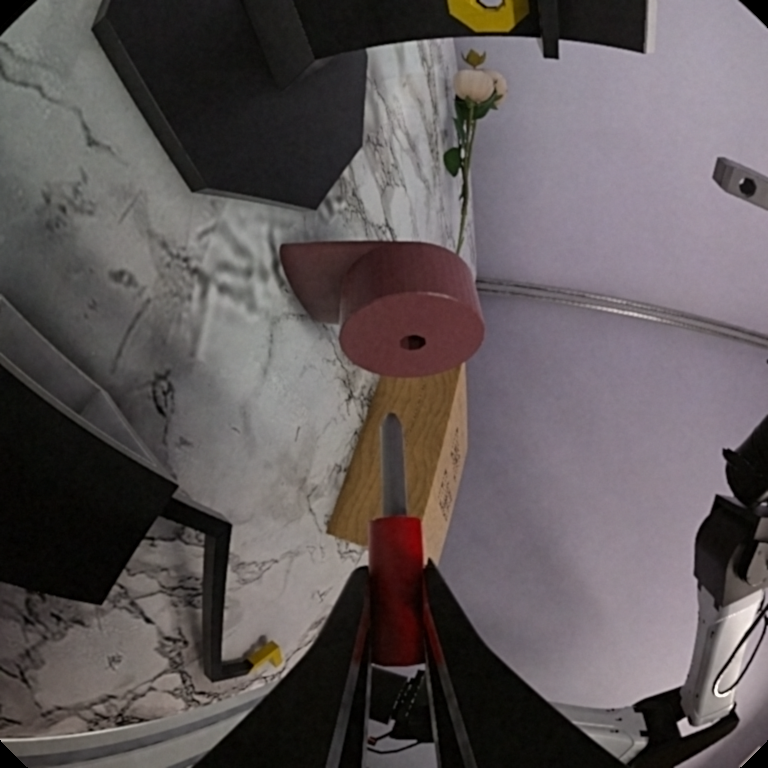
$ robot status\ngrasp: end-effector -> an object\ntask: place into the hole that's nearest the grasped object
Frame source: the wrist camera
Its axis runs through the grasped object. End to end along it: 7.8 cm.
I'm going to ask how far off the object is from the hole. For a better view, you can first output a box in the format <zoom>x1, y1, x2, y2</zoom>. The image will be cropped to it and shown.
<zoom>290, 290, 490, 490</zoom>
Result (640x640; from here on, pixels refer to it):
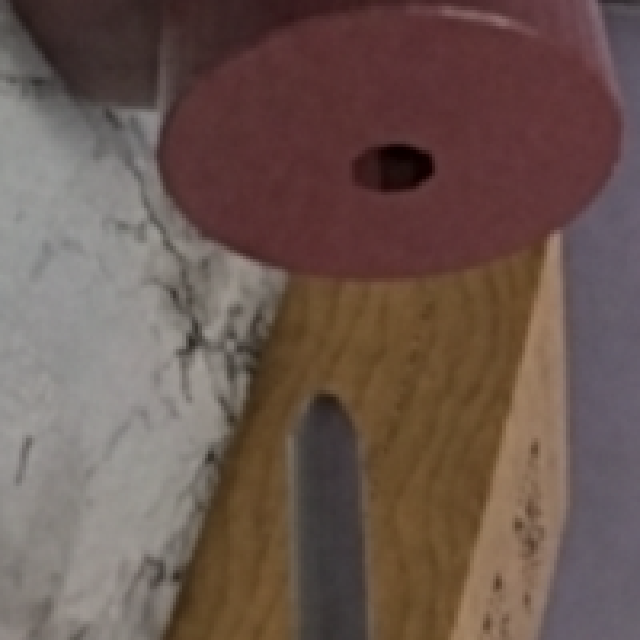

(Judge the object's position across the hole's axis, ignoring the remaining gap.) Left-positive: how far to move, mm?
-8.8 mm

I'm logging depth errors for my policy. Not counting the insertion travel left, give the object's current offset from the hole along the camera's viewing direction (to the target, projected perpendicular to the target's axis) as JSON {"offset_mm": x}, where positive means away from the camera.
{"offset_mm": 2.0}

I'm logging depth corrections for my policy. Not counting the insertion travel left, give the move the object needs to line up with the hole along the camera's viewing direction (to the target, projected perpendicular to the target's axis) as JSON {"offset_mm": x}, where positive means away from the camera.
{"offset_mm": -2.0}

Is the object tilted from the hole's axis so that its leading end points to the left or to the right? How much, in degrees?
Left, 1°

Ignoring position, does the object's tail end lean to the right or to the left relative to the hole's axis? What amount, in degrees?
Right, 1°

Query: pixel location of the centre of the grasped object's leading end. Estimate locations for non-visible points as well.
(323, 397)

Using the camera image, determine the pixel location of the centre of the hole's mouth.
(392, 169)

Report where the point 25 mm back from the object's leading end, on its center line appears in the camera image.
(332, 626)

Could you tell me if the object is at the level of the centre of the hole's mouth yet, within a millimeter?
No

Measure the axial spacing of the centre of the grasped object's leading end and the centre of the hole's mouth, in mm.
26.8 mm

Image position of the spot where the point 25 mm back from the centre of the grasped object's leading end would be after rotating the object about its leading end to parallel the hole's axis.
(331, 633)

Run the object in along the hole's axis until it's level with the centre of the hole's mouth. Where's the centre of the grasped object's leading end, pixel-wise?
(316, 183)

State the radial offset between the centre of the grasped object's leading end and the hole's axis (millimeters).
9.0 mm
